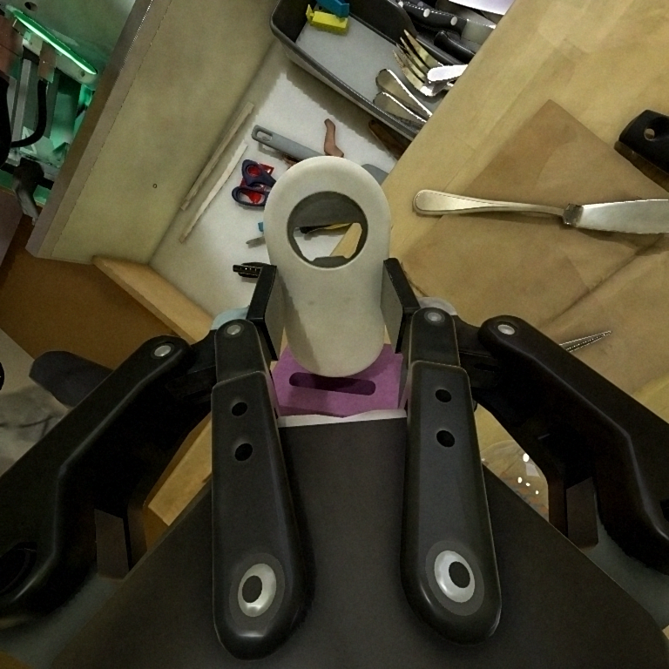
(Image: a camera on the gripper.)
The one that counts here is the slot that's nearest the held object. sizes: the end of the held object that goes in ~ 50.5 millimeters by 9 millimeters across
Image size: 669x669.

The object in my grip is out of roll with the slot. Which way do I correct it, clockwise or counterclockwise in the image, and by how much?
Clockwise, by 14°.
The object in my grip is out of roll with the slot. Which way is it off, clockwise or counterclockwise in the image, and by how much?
Counterclockwise, by 14°.
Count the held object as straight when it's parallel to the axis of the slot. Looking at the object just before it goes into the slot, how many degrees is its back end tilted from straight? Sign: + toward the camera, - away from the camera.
-2°
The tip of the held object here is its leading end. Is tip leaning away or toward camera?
toward
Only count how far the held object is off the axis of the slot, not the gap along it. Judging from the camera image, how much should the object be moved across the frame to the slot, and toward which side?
5 mm toward the left
